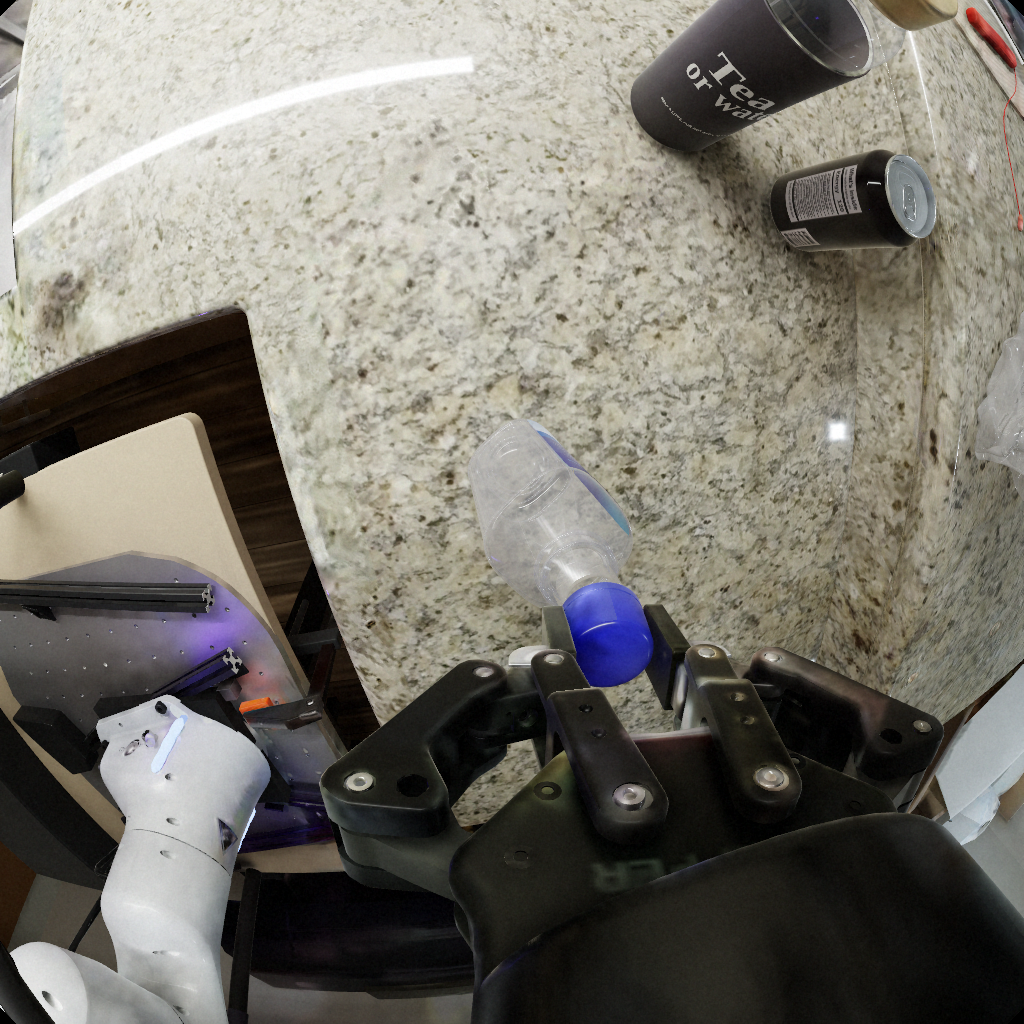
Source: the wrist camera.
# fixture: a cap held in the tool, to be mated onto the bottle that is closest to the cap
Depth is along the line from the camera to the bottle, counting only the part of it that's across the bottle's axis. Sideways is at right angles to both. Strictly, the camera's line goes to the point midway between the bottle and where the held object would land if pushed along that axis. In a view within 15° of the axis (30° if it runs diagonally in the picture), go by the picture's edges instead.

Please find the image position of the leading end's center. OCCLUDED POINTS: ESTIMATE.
(600, 617)
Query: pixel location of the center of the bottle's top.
(593, 602)
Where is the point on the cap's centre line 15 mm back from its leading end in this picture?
(606, 643)
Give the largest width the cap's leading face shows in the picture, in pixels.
85 px
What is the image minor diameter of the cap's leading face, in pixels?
66 px
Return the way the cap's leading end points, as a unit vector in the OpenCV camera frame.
[0.00, -0.41, 0.91]
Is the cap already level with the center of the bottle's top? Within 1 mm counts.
No
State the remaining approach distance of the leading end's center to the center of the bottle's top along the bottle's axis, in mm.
8 mm
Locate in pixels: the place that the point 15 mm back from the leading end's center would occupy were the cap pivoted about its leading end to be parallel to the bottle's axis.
(613, 641)
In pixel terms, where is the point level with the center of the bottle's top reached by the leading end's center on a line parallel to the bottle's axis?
(594, 605)
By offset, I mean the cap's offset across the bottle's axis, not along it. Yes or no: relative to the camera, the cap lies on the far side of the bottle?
Yes
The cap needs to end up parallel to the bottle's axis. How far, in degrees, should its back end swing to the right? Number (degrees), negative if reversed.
9
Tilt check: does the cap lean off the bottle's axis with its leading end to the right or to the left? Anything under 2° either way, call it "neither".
Right
